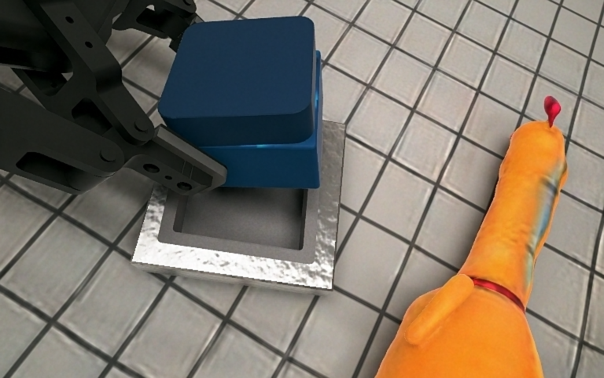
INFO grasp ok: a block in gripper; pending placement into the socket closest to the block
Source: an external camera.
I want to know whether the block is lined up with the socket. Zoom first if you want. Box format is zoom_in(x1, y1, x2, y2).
zoom_in(110, 0, 390, 280)
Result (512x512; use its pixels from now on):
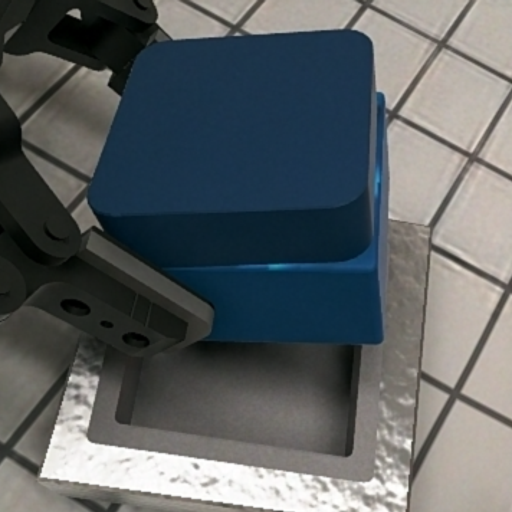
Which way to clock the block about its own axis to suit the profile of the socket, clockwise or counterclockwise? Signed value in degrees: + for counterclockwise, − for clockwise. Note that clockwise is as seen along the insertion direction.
-1
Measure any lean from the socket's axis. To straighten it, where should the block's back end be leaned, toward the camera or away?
It should be leaned toward the camera.
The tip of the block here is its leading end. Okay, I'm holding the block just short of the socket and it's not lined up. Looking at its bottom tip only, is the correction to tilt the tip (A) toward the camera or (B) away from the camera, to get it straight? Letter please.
B
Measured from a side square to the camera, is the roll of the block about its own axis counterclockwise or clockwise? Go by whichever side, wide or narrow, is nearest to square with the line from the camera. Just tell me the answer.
clockwise
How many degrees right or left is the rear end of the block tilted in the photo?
12° left.
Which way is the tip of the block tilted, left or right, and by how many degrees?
Right, 12 degrees
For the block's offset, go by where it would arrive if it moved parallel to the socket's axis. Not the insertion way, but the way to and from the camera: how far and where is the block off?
19.0 mm too far from the camera
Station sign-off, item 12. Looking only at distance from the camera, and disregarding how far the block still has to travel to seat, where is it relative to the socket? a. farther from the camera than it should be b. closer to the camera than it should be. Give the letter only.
a
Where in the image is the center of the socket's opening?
(250,329)
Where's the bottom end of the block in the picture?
(276,251)
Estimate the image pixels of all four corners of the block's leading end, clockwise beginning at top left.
(190,175), (396,173), (383,346), (138,340)
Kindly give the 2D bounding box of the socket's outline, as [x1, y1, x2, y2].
[103, 214, 375, 457]
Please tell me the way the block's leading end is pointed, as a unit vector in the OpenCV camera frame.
[0.09, 0.55, 0.83]
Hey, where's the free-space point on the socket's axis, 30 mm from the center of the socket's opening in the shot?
(249,285)
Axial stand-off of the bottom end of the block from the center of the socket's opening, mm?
15.5 mm
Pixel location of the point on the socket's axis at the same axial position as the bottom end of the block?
(249,308)
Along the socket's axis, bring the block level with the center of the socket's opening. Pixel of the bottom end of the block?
(274,275)
